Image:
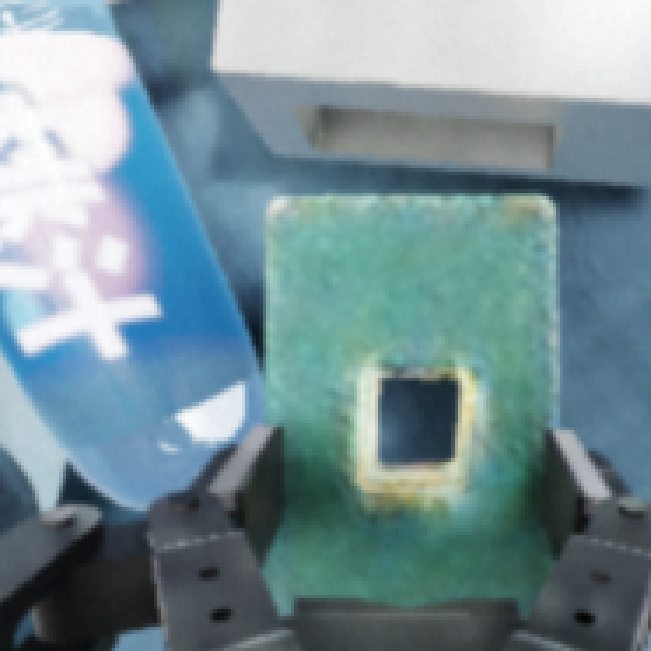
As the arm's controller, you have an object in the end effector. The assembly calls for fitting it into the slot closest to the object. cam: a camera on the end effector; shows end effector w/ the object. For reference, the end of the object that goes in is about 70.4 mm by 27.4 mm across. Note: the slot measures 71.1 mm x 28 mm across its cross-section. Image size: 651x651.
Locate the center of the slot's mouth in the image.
[428, 139]
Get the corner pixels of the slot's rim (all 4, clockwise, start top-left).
[287, 103], [566, 125], [550, 170], [313, 150]
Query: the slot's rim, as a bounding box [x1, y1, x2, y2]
[287, 103, 566, 170]
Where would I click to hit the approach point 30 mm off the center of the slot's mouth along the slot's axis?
[417, 246]
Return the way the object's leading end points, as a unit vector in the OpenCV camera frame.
[0.00, -1.00, -0.04]
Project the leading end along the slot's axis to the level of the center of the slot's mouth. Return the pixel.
[423, 120]
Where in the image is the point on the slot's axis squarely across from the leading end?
[419, 219]
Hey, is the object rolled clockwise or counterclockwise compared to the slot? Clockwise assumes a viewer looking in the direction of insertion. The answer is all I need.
clockwise
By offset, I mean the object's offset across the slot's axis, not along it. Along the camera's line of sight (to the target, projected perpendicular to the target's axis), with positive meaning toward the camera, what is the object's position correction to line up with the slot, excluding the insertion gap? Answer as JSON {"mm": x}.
{"mm": -10}
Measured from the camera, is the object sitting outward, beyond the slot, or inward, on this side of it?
Inward
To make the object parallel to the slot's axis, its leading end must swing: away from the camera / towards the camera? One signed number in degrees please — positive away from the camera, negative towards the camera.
+4
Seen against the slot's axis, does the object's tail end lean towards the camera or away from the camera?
away
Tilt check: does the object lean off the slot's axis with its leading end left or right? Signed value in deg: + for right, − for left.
-6
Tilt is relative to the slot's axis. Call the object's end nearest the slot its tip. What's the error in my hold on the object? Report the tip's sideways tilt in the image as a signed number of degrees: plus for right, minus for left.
-6°
